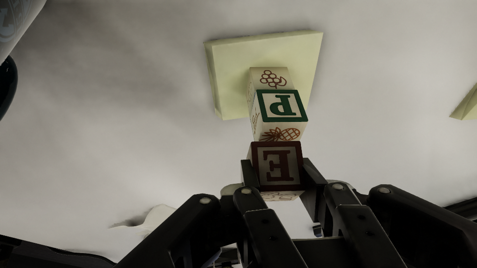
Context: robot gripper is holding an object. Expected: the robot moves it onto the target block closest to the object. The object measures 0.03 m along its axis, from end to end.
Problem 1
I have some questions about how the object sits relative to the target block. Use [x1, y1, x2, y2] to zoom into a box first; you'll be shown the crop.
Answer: [210, 100, 340, 230]
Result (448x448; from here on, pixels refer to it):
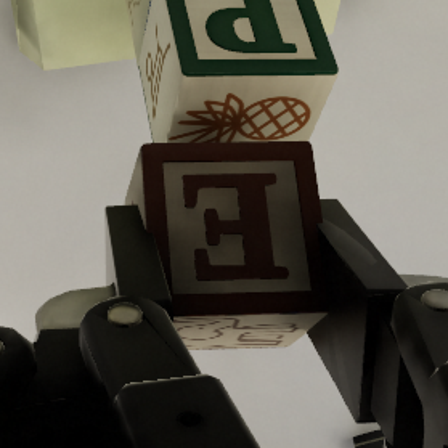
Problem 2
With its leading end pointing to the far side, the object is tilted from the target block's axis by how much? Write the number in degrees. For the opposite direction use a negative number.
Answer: -14
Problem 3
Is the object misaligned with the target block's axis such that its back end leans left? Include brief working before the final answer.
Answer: Leading end at [211, 172]
20 mm back along its center line: [221, 279]
If it were straight, that would be at [233, 266]
The difference has a component of 14.5 px left
At about 5.82 px/mm, that's 14.5 / 5.82 = 2.5 mm
Its back end leans asin(2.5 / 20) = 7° that way, so its leading end points right
=> yes
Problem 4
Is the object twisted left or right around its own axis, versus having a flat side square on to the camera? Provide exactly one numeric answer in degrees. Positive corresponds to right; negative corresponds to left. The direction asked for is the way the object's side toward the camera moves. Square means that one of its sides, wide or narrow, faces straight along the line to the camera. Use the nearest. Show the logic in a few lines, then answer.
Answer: Across its leading end, its midline runs from [131, 173] to [290, 170]
Square to the camera, that would run from [131, 179] to [292, 164]
So it's rolled about 12° right
=> 12
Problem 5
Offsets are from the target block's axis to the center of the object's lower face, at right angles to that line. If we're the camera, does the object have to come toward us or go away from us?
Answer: away from us
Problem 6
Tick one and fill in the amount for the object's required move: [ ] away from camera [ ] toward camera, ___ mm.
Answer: Away from camera, 2.8 mm
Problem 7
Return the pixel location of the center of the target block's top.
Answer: [244, 124]
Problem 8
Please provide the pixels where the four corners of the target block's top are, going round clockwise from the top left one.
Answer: [182, 73], [341, 71], [298, 169], [156, 173]
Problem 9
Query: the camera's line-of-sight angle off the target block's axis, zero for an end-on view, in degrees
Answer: 53°
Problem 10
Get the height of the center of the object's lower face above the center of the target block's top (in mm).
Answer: 10.9 mm
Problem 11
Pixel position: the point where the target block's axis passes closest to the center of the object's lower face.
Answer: [256, 170]
